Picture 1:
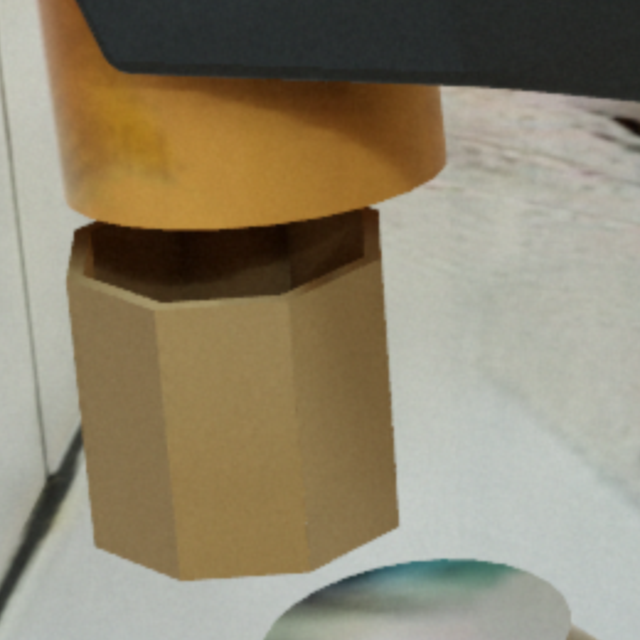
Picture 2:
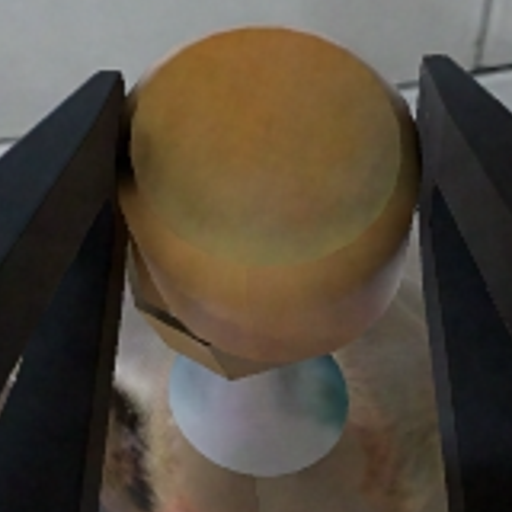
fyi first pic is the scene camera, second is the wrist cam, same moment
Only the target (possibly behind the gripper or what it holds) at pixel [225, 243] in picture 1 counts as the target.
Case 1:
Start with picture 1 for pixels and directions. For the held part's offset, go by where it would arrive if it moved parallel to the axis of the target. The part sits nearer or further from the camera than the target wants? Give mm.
Further, 6.9 mm.
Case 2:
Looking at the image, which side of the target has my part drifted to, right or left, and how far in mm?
Right, 3.1 mm
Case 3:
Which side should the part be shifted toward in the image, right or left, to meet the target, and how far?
Left, 3.1 mm
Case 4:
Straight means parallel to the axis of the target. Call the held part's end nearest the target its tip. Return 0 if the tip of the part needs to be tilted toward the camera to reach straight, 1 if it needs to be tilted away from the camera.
1
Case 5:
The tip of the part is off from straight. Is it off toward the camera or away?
toward
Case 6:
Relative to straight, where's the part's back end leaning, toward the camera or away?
It's leaning away from the camera.
